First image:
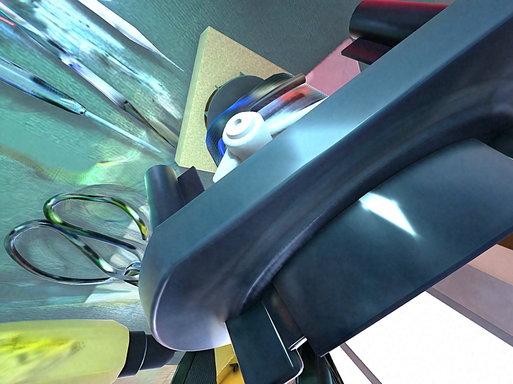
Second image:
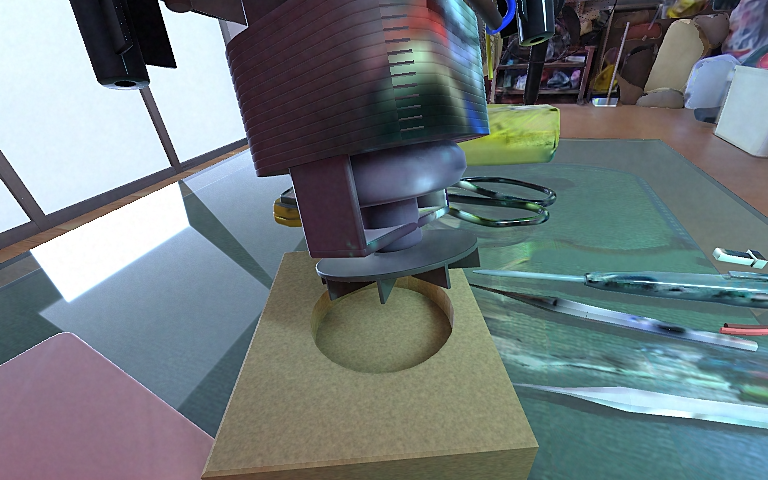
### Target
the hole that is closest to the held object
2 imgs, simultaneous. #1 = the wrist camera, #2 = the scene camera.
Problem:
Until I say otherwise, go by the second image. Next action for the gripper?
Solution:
Tilt the held object's tail end 7 deg right and 21 deg closer to the camera, pivoting on its leading end. Move the held object 9.0 mm left and 4.0 mm farther from the camera. Then guide it straight in.
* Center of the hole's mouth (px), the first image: (236, 119)
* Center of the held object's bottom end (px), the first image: (240, 112)
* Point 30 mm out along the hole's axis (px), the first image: (250, 120)
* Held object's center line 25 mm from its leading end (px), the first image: (252, 125)
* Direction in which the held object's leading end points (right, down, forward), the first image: [-0.43, -0.65, 0.62]
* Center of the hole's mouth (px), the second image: (381, 311)
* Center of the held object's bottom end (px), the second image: (399, 271)
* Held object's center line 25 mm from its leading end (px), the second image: (388, 212)
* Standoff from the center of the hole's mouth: 25.8 mm
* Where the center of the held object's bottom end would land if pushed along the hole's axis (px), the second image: (401, 316)
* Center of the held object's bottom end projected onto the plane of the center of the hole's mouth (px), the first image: (230, 112)
